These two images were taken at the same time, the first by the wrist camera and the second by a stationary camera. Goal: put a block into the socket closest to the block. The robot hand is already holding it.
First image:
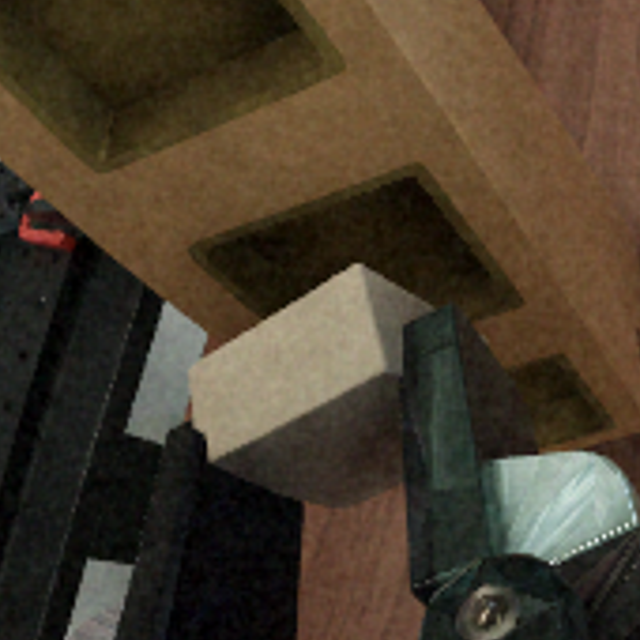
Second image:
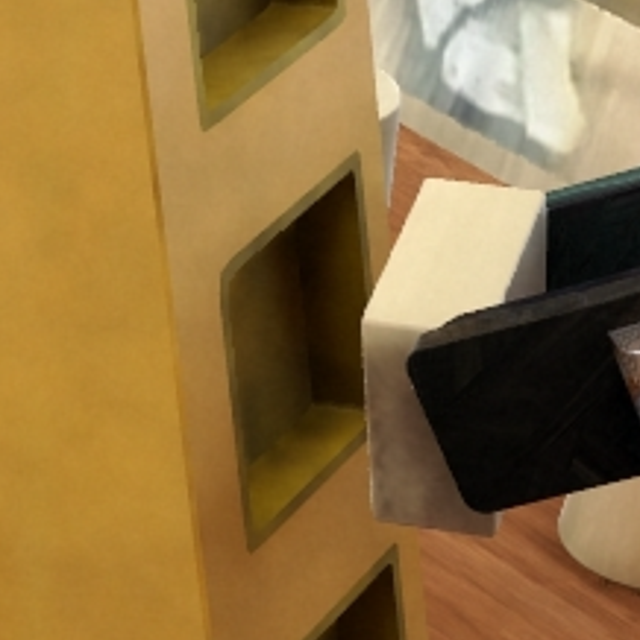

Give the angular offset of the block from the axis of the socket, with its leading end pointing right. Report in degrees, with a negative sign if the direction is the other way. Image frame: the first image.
-11
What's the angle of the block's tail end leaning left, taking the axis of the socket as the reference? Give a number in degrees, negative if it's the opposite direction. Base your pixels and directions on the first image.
-11
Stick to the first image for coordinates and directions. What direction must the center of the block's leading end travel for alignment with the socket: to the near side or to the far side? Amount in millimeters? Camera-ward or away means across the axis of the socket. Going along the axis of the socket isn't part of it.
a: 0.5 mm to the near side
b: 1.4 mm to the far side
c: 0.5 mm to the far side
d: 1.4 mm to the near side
b
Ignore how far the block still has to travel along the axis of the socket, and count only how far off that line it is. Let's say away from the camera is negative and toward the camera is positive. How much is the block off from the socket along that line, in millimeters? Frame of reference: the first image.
+1.4 mm
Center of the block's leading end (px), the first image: [338, 355]
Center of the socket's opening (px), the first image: [360, 280]
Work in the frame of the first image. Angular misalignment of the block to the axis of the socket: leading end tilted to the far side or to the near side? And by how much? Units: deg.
Far side, 1°
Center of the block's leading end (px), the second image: [397, 348]
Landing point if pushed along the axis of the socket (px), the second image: [296, 335]
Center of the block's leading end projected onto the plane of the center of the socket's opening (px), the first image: [341, 274]
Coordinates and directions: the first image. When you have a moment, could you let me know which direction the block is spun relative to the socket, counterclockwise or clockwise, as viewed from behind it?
Counterclockwise
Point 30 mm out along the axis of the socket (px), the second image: [538, 379]
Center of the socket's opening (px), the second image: [304, 349]
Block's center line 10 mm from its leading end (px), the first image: [352, 421]
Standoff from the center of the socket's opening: 13.2 mm
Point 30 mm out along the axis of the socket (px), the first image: [356, 476]
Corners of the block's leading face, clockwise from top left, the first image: [179, 368], [357, 258], [488, 336], [324, 425]
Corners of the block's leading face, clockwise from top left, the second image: [424, 174], [434, 376], [370, 525], [358, 318]
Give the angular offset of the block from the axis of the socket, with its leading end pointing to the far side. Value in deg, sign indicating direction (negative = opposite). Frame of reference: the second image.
-12
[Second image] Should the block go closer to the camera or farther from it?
Farther
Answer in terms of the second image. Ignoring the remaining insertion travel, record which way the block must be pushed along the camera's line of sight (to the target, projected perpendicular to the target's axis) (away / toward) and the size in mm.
Away, 2.5 mm
